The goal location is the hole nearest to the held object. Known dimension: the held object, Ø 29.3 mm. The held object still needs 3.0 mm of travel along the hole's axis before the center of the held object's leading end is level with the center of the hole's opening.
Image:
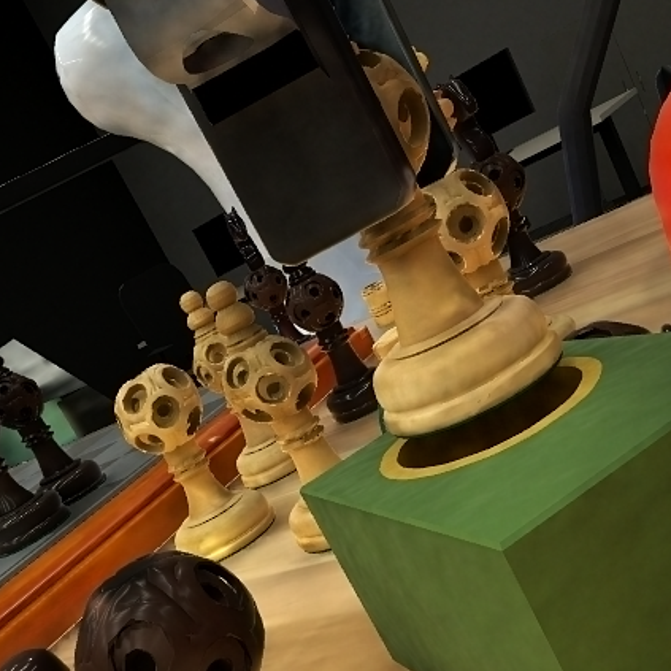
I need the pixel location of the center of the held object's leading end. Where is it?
(475, 392)
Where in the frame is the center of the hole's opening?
(487, 415)
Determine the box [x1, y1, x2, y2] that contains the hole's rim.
[397, 366, 582, 468]
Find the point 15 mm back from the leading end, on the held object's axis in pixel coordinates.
(432, 305)
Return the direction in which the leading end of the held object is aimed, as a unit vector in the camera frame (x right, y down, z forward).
[0.47, 0.85, 0.23]
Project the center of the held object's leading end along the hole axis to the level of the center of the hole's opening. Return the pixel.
(484, 409)
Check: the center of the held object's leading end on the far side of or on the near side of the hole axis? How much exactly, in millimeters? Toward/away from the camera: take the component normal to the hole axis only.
Far side, 3.8 mm
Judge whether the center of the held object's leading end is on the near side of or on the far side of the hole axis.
Far side
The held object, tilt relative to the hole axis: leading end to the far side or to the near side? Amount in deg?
0 degrees
